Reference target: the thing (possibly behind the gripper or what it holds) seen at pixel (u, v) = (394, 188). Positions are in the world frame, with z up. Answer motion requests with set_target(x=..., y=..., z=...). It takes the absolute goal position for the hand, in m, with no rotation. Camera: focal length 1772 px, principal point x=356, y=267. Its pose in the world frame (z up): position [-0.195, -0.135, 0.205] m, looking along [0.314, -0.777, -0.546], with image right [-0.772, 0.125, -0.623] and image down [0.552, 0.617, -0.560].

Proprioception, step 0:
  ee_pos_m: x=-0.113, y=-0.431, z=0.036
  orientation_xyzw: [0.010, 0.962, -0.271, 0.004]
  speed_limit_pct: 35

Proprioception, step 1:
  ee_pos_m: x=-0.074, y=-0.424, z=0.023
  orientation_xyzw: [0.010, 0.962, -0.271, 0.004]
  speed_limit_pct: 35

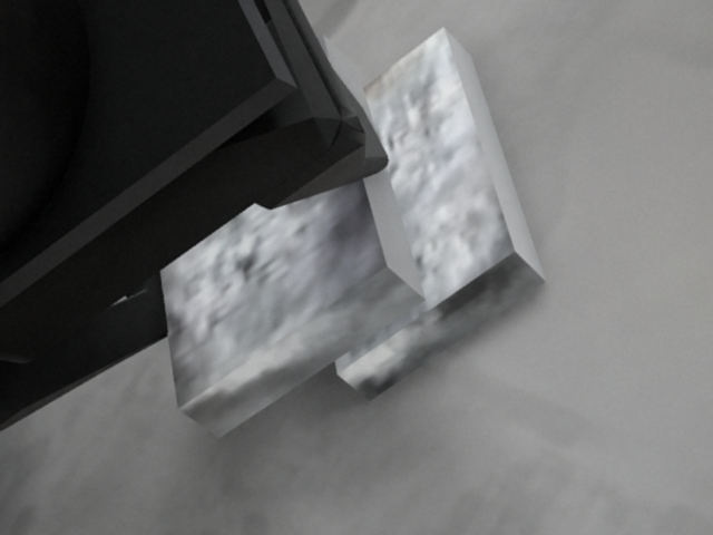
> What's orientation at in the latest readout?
[0.010, 0.962, -0.271, 0.004]

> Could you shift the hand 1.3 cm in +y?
set_target(x=-0.074, y=-0.411, z=0.023)

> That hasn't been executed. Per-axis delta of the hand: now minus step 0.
x=0.039, y=0.007, z=-0.013

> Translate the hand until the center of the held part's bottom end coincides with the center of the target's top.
set_target(x=-0.096, y=-0.430, z=0.015)
